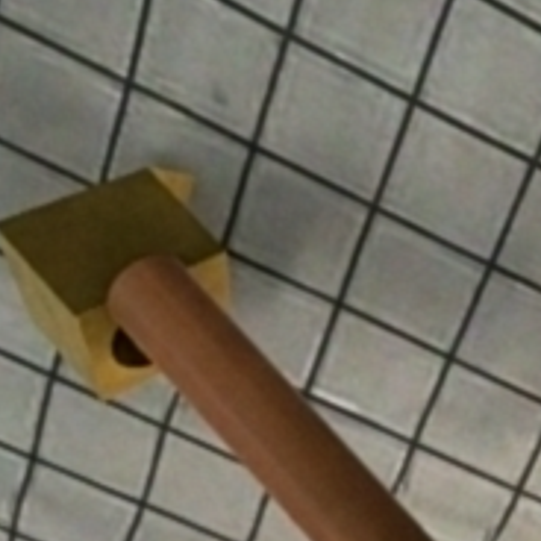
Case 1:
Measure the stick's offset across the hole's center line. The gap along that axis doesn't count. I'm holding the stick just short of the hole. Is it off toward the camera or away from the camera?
It's off toward the camera.
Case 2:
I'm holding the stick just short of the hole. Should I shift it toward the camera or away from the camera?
I should shift it away from the camera.
